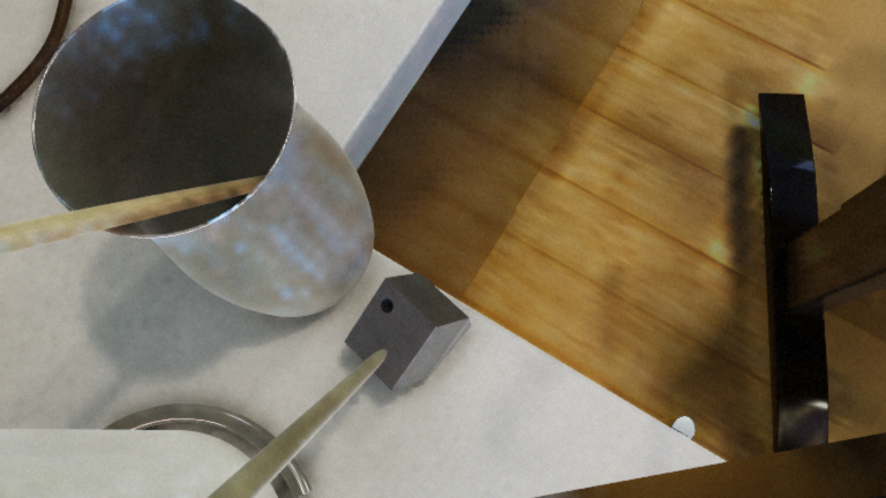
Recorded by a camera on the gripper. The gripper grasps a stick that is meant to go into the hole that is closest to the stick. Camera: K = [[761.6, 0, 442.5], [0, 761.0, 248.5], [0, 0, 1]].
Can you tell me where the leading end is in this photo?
(384, 351)

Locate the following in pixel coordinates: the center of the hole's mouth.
(387, 305)

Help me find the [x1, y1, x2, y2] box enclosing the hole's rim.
[380, 298, 393, 313]

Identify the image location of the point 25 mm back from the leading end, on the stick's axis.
(373, 362)

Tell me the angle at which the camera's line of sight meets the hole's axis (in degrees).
34

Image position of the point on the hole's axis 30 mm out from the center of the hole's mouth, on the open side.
(345, 314)

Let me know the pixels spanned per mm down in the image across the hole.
2.3

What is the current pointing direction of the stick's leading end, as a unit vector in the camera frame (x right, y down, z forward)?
[0.09, -0.03, 1.00]

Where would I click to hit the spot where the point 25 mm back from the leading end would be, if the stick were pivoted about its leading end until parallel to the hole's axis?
(348, 362)

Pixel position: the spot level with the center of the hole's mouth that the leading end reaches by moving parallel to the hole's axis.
(401, 346)

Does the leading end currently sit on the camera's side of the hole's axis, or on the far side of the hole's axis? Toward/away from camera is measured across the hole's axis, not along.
camera's side

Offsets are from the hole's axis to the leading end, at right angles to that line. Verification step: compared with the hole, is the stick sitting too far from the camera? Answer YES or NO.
NO

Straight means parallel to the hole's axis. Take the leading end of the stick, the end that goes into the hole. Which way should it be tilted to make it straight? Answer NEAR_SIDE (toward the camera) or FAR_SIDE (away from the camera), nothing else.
NEAR_SIDE

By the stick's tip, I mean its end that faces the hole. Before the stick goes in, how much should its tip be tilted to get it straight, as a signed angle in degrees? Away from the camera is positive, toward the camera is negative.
-24°
